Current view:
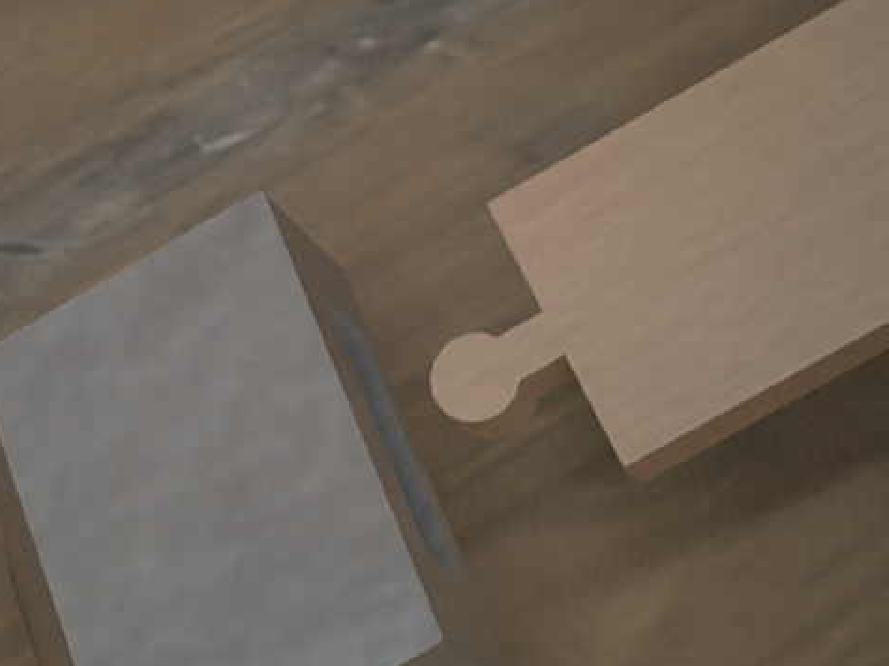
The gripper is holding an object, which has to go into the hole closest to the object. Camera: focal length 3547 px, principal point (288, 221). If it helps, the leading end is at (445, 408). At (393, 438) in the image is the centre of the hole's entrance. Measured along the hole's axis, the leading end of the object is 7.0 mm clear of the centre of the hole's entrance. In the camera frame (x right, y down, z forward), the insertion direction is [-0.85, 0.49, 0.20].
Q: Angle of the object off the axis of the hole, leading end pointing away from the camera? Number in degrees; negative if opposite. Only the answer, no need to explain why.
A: -3
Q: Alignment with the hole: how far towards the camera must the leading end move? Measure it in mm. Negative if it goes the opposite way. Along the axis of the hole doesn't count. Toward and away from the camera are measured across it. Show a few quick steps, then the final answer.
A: Leading end at (445, 408), hole at (393, 438)
Gap along the axis ≈ 7.0 mm
Pushed straight in, it lands at (398, 434)
Its miss has a component of 5.9 px further from the camera
Scale that way ≈ 1.63 px/mm
Offset = 5.9 / 1.63 = 3.6 mm
Answer: 3.6
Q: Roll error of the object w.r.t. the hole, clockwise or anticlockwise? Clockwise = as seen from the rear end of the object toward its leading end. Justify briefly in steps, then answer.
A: Across its leading end, its midline runs from (432, 381) to (458, 434)
Matched to the hole, that would run from (434, 384) to (456, 432)
So it's rolled about 13° anticlockwise
Answer: Anticlockwise
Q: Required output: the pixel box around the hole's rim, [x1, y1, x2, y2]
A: [323, 296, 465, 585]
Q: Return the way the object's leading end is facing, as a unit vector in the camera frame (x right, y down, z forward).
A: [-0.86, 0.49, 0.14]
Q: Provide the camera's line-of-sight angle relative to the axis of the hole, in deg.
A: 78 deg
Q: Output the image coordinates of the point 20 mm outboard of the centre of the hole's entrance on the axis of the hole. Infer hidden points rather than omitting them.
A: (531, 361)
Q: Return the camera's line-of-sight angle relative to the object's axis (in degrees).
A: 82 deg
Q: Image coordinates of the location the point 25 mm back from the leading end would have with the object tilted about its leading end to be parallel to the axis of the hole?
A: (617, 311)
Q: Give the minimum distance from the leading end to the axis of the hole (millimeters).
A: 3.6 mm
